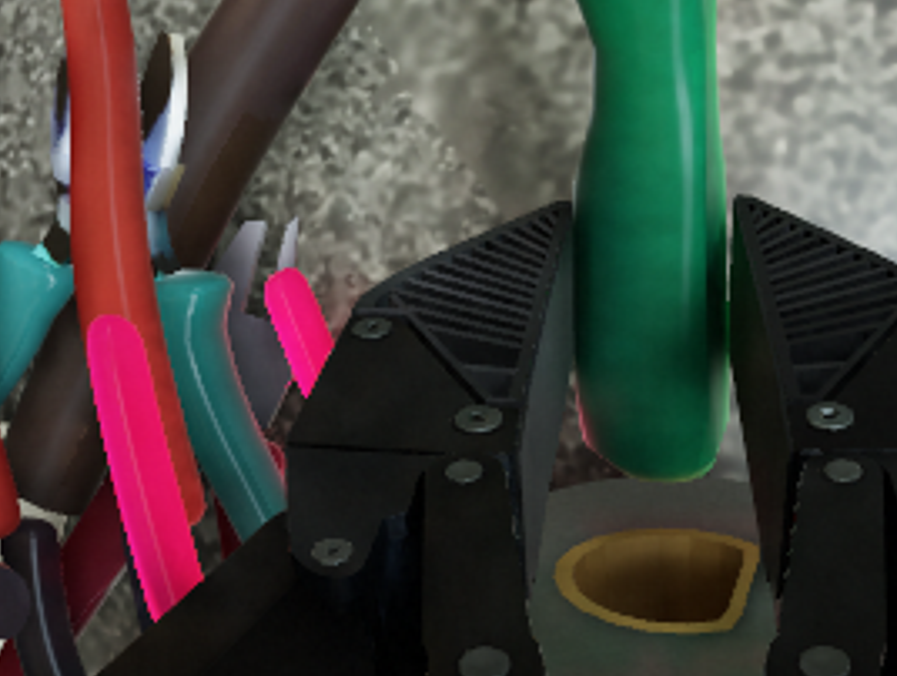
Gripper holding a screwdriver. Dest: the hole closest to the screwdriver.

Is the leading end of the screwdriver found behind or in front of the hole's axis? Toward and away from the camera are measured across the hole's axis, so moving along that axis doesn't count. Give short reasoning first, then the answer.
Leading end at [662, 466], hole at [664, 576]
Gap along the axis ≈ 11.7 mm
Pushed straight in, it lands at [663, 524]
Its miss has a component of 51.0 px away from the viewer
Scale that way ≈ 3.05 px/mm
Offset = 51.0 / 3.05 = 16.7 mm
Answer: Behind

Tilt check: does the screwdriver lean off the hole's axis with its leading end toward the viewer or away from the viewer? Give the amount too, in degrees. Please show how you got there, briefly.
If it were straight, the screwdriver would be seen about 63° from end-on
It's seen about 58° from end-on
Its rear end leans 63 - 58 = 5° toward the viewer, so its leading end points away from the viewer
Answer: Away, 5°

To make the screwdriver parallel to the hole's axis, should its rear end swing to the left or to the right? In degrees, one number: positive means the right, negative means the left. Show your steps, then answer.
Leading end at [662, 466]
50 mm back along its center line: [653, 185]
If it were straight, that would be at [659, 178]
The difference has a component of 5.6 px to the left
At about 6.48 px/mm, that's 5.6 / 6.48 = 0.9 mm
Its rear end leans asin(0.9 / 50) = 1° that way, so its leading end points to the right
Answer: 1

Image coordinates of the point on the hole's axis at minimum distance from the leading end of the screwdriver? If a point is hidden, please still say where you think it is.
[664, 513]

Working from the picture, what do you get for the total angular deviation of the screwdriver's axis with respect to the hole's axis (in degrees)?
6°
